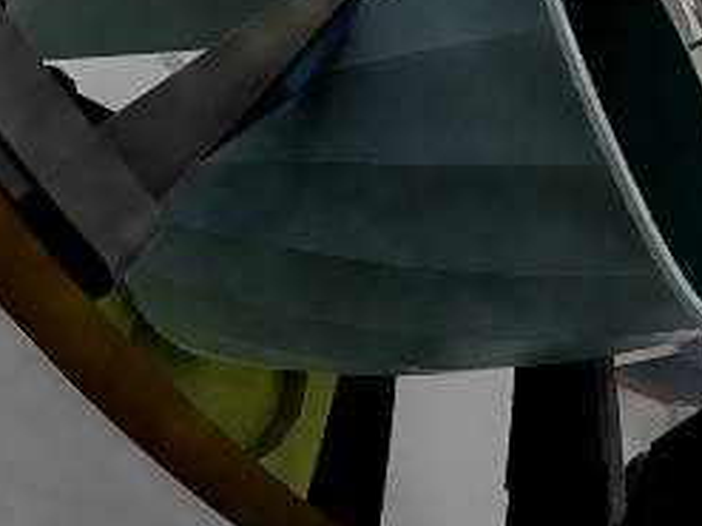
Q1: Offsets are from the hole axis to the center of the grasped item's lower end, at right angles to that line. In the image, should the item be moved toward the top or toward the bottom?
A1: Bottom
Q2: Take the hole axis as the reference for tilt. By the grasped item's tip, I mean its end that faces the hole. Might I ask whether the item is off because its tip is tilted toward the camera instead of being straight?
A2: Yes
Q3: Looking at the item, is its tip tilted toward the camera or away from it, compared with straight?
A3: toward
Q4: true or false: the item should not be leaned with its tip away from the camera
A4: false
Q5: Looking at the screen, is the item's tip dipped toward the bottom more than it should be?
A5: Yes
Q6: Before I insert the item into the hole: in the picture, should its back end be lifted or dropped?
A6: Dropped
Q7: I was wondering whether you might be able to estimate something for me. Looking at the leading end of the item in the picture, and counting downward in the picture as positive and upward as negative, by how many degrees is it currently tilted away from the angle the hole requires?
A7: +2°
